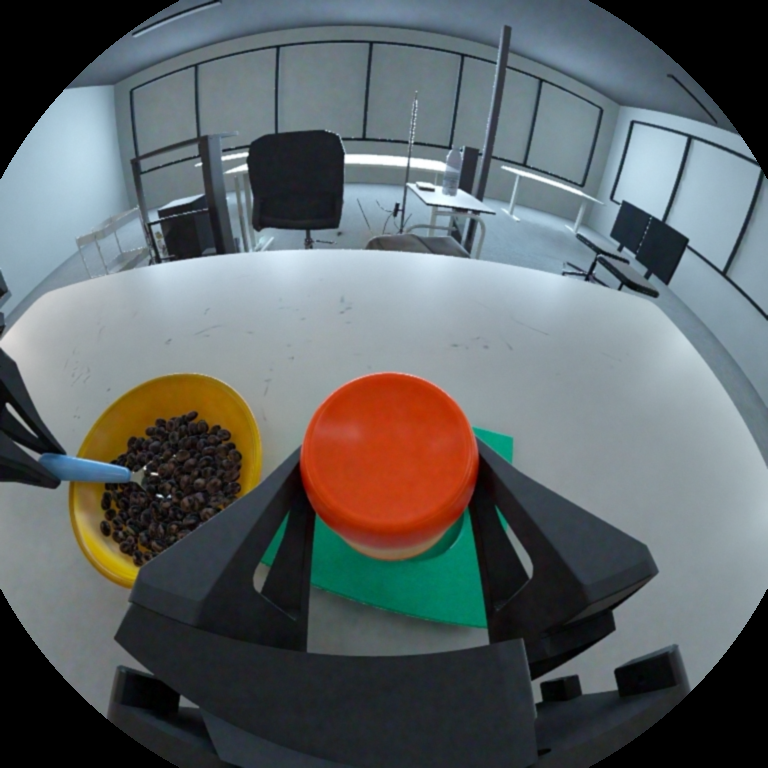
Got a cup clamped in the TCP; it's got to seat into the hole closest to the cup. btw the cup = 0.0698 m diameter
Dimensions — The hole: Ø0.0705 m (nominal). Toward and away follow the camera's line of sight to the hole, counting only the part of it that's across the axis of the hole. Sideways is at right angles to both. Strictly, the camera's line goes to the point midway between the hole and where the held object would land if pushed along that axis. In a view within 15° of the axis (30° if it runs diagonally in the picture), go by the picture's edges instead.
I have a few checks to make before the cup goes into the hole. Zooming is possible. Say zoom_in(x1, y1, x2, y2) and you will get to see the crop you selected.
zoom_in(230, 300, 530, 600)
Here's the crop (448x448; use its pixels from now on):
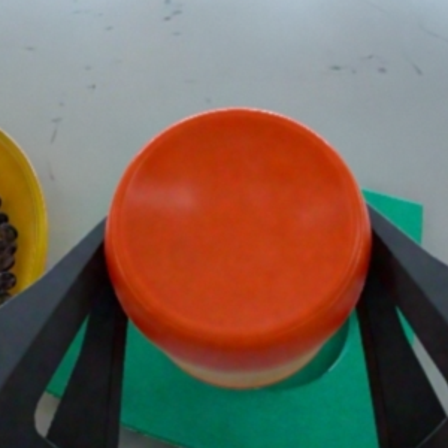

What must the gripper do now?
Tilt the cup's tail end 13° to the far side, pivoting on its leading end. Shift the cup 11.7 mm right and 5.0 mm to the far side. Then push it straight in.

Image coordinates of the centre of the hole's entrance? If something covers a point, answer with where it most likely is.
(271, 302)

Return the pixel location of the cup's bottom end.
(241, 294)

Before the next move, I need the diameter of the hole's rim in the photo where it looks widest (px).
179 px

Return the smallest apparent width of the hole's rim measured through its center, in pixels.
164 px

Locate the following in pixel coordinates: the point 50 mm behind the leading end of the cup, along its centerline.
(239, 262)

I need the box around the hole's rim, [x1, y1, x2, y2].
[180, 225, 357, 390]

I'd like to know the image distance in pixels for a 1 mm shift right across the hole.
2.6

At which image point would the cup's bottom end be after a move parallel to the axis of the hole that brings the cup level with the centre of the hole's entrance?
(238, 303)

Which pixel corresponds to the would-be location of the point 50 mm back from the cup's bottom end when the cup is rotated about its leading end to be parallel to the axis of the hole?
(259, 228)
